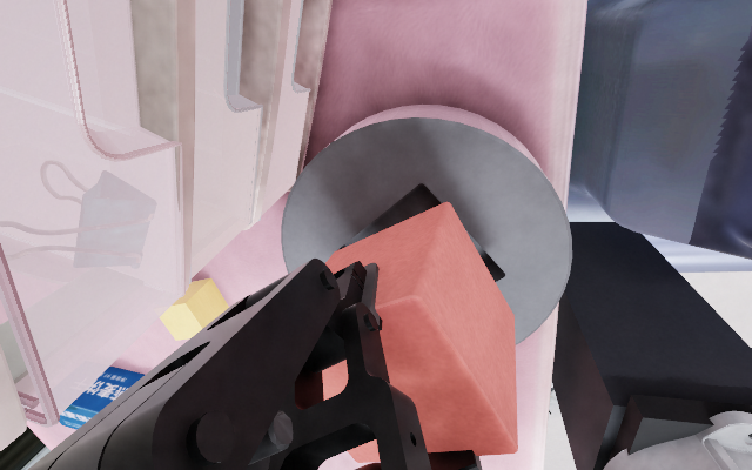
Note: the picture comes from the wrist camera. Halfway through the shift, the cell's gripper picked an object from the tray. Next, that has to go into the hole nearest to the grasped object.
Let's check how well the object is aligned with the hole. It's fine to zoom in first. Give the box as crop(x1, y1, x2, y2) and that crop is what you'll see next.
crop(260, 90, 610, 440)
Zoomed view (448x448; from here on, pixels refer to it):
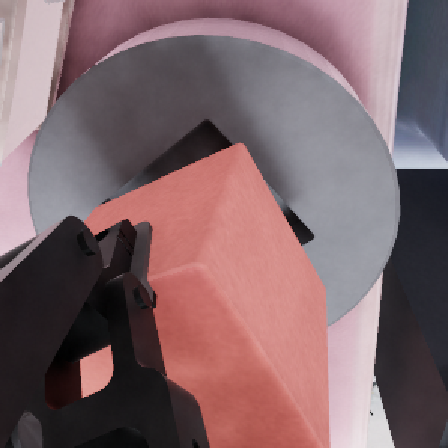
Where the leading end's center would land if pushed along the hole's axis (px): (210, 208)
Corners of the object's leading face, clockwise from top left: (92, 207), (242, 139), (327, 289), (176, 327)
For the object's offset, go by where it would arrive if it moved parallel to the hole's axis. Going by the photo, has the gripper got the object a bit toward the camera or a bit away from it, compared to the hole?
A bit toward the camera, 9.9 mm.
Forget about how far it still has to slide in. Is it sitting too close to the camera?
Yes
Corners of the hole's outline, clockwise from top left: (90, 212), (207, 116), (316, 237), (191, 309)
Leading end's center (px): (204, 246)
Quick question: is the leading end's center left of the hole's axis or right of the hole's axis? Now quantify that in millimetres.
Right, 4.4 mm
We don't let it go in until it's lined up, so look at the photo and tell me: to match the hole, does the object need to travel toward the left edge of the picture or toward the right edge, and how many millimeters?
Toward the left edge, 4.4 mm
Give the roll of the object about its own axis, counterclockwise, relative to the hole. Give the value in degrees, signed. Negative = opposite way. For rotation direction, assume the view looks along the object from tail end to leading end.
-11.2
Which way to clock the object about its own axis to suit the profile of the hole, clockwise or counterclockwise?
Counterclockwise
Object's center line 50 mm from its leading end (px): (173, 339)
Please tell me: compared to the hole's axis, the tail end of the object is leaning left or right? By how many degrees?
Left, 6.0°
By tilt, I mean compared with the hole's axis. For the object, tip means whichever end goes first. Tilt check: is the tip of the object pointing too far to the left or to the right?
right
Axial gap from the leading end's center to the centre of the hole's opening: 30.1 mm
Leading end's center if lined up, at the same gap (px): (191, 264)
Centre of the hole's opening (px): (198, 224)
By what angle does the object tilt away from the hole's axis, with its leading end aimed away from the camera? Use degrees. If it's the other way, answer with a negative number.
-1.2
